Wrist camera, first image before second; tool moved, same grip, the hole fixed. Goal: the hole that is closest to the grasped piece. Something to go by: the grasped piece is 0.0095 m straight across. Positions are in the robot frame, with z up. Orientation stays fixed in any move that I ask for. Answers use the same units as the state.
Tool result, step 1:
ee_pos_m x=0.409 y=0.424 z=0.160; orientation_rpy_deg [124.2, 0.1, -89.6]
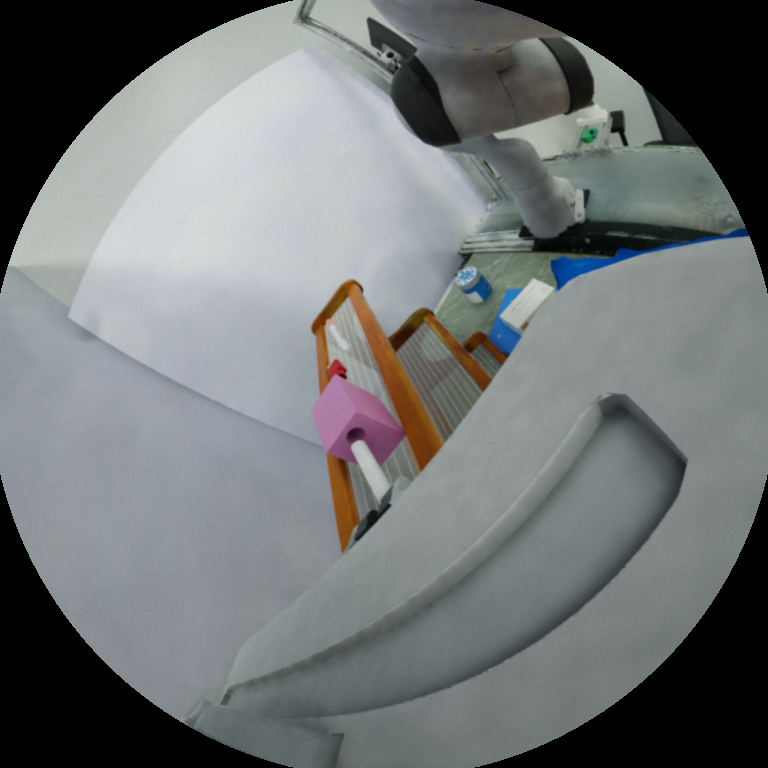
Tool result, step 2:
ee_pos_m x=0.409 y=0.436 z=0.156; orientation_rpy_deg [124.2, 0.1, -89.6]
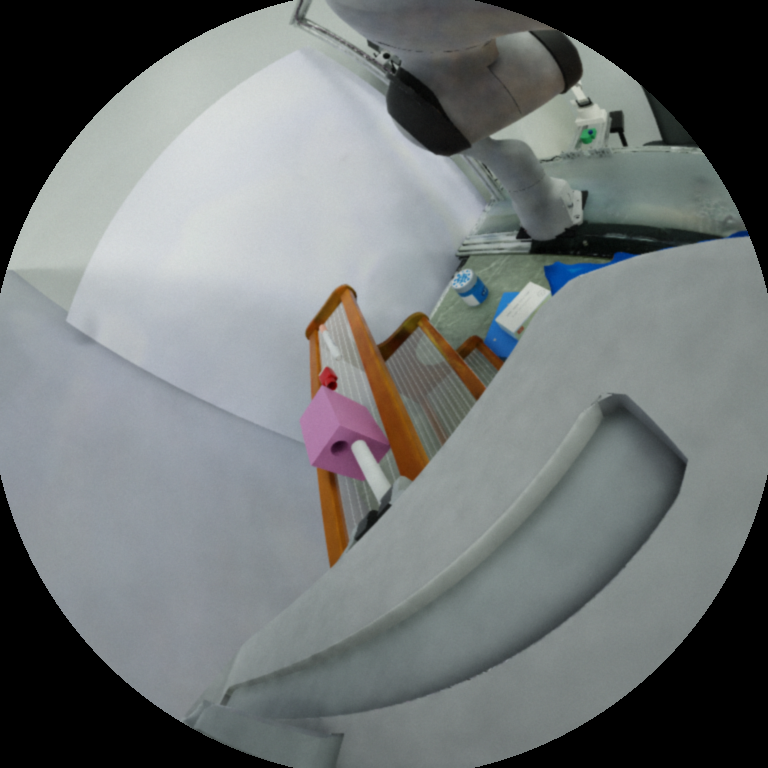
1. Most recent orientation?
[124.2, 0.1, -89.6]
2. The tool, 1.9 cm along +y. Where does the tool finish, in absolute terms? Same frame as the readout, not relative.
x=0.409 y=0.455 z=0.156
